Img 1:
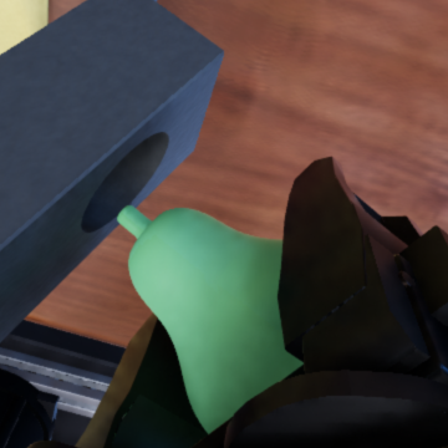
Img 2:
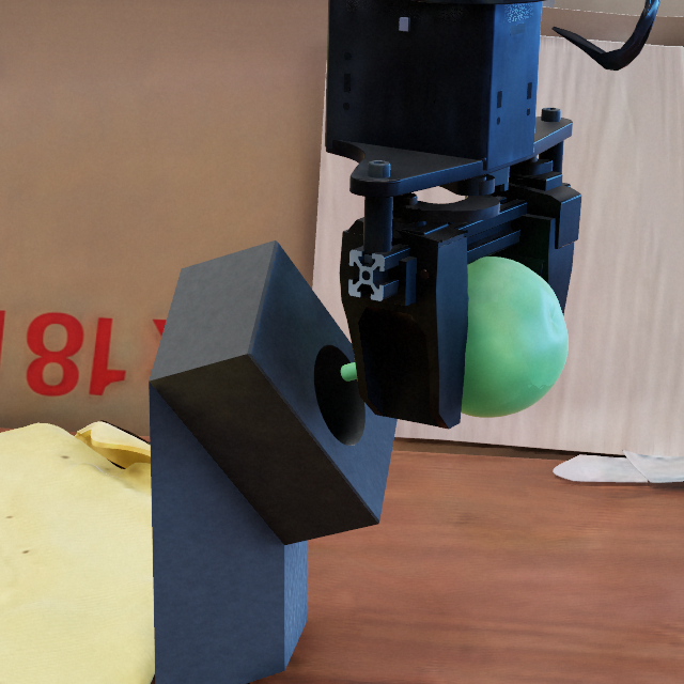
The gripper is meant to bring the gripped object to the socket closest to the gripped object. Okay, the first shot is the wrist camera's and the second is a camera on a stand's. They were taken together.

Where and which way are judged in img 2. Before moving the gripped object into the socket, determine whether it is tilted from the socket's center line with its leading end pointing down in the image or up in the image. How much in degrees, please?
Up, 1°
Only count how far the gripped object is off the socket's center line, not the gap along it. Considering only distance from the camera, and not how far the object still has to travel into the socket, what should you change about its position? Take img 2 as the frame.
Move it farther from the camera
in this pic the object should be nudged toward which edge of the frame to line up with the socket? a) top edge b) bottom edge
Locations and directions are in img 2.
b
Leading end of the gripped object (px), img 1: (122, 211)
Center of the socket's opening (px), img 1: (127, 182)
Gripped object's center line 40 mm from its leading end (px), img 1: (277, 341)
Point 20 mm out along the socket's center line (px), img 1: (198, 241)
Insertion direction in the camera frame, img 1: [-0.78, -0.60, 0.20]
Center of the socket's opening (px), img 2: (340, 395)
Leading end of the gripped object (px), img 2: (343, 373)
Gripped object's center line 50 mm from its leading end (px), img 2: (516, 329)
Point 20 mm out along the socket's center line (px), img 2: (406, 377)
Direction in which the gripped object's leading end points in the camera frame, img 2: [-0.87, 0.23, 0.44]
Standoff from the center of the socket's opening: 4.1 mm
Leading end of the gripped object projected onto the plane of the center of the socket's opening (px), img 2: (329, 377)
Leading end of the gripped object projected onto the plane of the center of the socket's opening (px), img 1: (107, 199)
